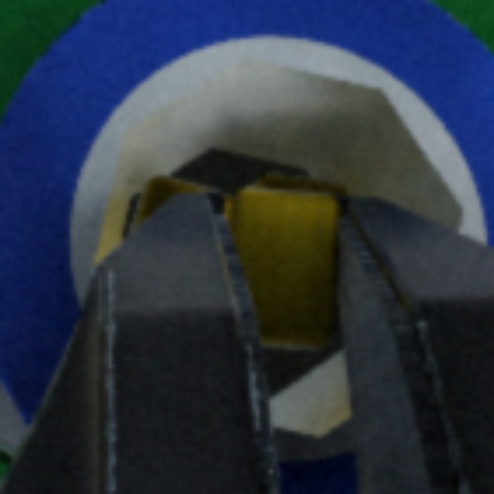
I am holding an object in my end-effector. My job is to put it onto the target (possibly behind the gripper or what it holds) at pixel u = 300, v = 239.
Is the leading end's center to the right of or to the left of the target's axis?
Left
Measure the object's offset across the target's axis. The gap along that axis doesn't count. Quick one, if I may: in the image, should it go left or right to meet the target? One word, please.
right
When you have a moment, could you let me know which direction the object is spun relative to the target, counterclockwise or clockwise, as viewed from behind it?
Counterclockwise
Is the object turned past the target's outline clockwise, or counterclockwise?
counterclockwise
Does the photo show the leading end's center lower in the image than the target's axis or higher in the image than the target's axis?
Lower
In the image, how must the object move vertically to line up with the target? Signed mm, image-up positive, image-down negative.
+3.8 mm
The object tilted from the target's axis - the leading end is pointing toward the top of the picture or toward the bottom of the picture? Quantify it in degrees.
2° up
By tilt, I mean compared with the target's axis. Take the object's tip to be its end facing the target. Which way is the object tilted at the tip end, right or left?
Right
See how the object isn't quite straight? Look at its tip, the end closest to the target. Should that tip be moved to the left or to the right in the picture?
Left
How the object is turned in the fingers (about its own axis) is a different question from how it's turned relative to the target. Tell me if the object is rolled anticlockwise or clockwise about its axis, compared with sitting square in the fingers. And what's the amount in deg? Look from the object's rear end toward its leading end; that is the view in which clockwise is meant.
6° clockwise
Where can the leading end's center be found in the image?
[275, 274]
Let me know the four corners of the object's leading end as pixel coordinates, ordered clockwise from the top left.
[228, 198], [331, 206], [324, 352], [218, 343]
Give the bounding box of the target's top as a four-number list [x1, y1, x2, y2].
[245, 167, 353, 313]
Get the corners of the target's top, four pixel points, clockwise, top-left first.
[259, 167], [353, 181], [342, 313], [245, 299]
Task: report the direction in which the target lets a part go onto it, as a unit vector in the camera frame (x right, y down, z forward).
[-0.09, 0.29, 0.95]
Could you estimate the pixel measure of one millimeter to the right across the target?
11.8
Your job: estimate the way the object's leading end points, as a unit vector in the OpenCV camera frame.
[0.01, 0.26, 0.97]
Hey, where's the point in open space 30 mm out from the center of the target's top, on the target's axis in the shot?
[391, 177]
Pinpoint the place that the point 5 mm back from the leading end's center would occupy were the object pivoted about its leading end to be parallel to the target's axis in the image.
[287, 266]
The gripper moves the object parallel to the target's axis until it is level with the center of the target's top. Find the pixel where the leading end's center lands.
[256, 285]
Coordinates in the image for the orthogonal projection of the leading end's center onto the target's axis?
[322, 224]
